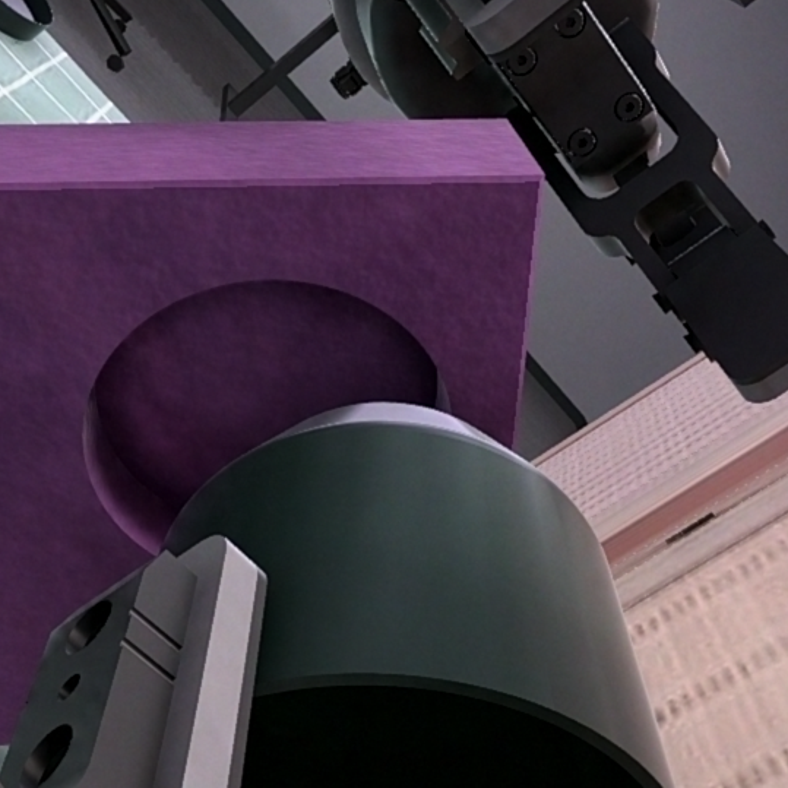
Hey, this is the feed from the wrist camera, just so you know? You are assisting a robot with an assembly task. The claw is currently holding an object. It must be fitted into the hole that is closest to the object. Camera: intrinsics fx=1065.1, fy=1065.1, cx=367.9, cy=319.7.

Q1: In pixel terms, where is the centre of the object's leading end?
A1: (384, 518)
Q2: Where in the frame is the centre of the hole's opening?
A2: (270, 444)
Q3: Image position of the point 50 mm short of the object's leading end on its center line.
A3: (377, 762)
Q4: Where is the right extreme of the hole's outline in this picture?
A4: (452, 424)
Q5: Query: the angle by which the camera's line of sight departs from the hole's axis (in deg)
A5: 35°
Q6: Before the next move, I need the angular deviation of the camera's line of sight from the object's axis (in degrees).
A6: 40°
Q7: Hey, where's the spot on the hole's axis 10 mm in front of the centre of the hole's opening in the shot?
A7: (271, 476)
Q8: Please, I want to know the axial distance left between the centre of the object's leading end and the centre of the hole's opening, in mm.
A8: 18.3 mm
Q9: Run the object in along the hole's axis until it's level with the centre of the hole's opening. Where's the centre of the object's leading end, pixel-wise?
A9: (373, 457)
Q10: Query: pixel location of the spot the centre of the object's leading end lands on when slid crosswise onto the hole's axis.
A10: (272, 505)
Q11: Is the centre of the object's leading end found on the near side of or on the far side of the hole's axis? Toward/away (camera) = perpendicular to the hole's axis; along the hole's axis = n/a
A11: Far side
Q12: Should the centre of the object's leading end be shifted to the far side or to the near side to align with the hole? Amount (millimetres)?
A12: Near side, 5.5 mm
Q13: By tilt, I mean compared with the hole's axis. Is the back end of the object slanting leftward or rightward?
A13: It slants leftward.
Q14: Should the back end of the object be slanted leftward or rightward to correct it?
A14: It should be slanted rightward.
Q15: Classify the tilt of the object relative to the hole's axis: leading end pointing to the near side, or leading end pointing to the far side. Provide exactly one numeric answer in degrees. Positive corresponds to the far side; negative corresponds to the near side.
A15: -1
